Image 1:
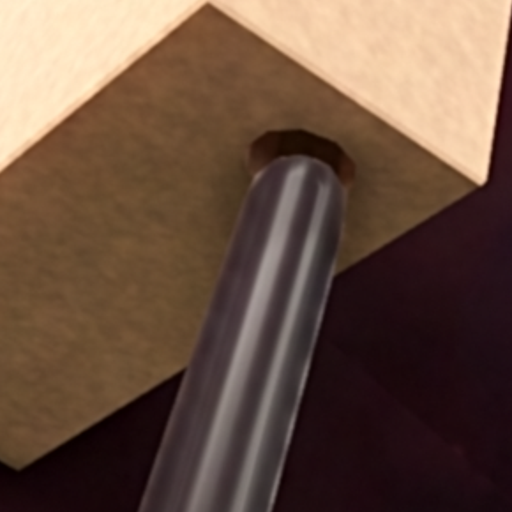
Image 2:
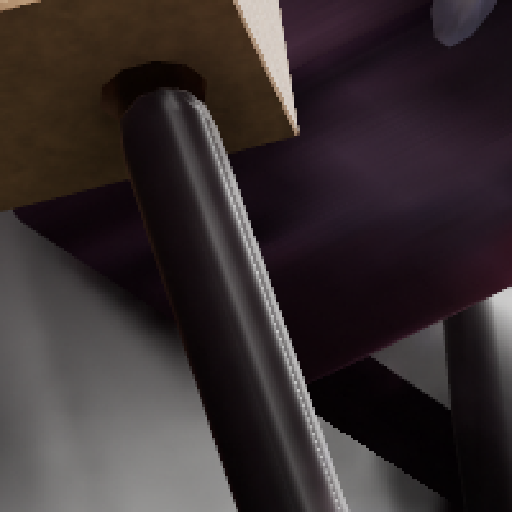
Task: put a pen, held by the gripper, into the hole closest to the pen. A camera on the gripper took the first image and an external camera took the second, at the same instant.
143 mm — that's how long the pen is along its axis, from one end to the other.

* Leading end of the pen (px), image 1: [302, 187]
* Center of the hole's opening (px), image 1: [300, 166]
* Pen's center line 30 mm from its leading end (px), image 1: [227, 438]
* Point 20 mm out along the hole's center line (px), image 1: [256, 357]
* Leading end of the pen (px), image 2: [160, 115]
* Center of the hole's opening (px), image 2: [153, 94]
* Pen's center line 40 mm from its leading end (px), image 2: [264, 427]
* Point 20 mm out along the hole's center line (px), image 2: [178, 275]
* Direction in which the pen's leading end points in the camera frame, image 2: [-0.23, -0.67, 0.71]
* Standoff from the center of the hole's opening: 2.1 mm
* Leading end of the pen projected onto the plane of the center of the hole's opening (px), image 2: [158, 96]
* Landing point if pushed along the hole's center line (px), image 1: [307, 168]
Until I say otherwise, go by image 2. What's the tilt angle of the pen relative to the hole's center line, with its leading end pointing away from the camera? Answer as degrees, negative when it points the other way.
9.9
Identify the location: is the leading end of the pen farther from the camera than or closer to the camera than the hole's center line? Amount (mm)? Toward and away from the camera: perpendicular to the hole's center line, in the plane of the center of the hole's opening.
Farther, 0.5 mm
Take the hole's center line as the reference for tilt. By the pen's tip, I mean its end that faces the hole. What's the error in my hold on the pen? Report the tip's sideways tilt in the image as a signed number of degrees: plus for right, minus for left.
-7.4°
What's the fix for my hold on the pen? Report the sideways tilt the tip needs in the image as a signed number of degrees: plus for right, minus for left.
7.4°
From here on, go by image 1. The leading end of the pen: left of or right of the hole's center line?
Right
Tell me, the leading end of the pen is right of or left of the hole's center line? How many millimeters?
Right, 0.6 mm
